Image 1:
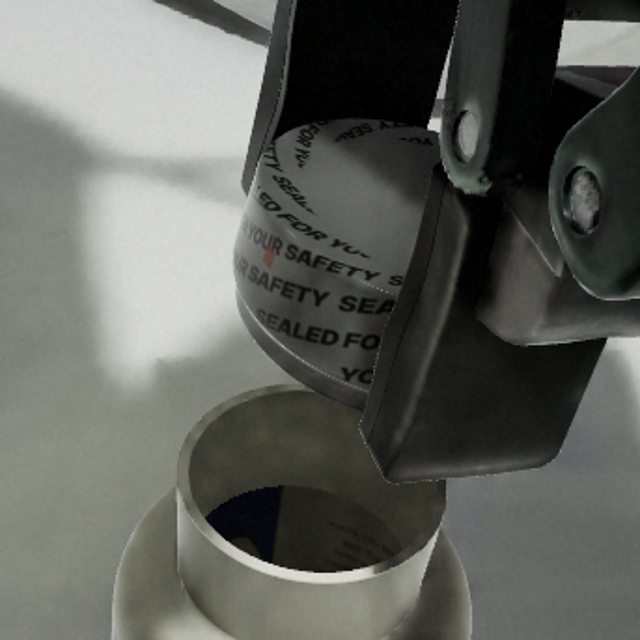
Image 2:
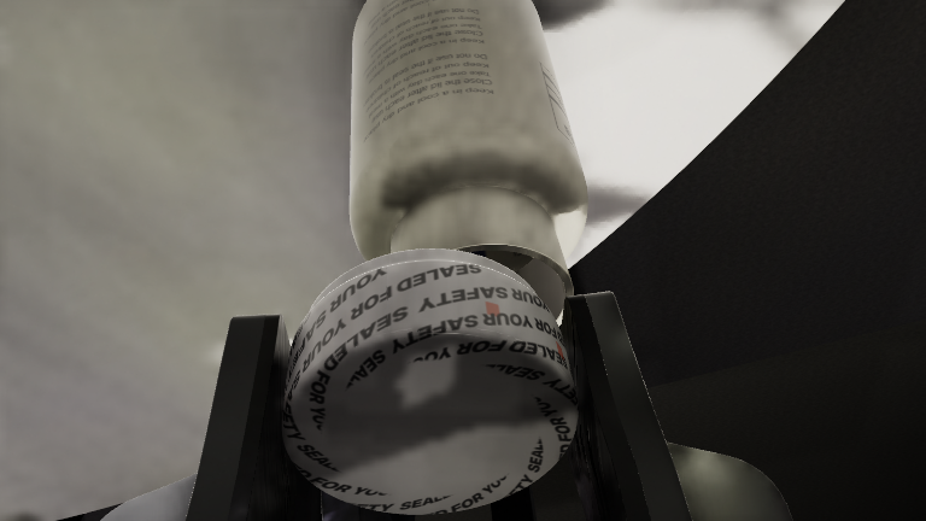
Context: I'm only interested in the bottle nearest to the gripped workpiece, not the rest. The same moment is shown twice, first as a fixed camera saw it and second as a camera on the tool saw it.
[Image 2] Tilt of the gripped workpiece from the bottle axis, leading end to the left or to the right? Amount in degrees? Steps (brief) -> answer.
Leading end at (426, 341)
10 mm back along its center line: (430, 393)
If it were straight, that would be at (430, 399)
The difference has a component of 1.0 px to the right
At about 7.06 px/mm, that's 1.0 / 7.06 = 0.1 mm
Its rear end leans asin(0.1 / 10) = 1° that way, so its leading end points to the left
Answer: 1° left

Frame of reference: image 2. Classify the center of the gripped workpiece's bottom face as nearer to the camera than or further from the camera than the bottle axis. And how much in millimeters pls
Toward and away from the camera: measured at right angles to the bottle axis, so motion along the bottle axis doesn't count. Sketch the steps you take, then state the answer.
Image 2: leading end at (426, 341), bottle at (481, 308)
Image 1: leading end at (381, 321), bottle at (312, 474)
Let g be the gap along the axis, d the offset away from image 2's camera, and s the offset to the right in image 2
s ≈ -9.4 mm
In image 2 it looks 4.0 mm out along the axis: 0.79 g + 0.61 d + 0.03 s = 4.0
In image 1 it looks 19.6 mm out along the axis: 0.71 g - 0.34 d - 0.62 s = 19.6
Solving: g = 14.0 mm, d = -11.2 mm
Answer: 11.2 mm nearer

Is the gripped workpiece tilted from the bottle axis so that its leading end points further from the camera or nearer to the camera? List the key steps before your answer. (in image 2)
If it were straight, the gripped workpiece would be seen about 55° from end-on
It's seen about 46° from end-on
Its rear end leans 55 - 46 = 9° nearer to the camera, so its leading end points further from the camera
Answer: further
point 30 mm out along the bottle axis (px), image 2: (501, 467)
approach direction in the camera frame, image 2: [-0.08, -0.75, 0.66]
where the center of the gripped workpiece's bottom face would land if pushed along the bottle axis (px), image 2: (422, 271)
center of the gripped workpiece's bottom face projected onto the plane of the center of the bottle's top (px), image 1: (366, 405)

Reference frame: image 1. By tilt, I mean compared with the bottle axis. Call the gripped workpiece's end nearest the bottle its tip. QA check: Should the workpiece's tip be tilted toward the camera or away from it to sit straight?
The tip should be tilted 4° away from the camera.

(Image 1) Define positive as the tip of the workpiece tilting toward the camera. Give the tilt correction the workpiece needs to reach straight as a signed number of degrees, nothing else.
-4
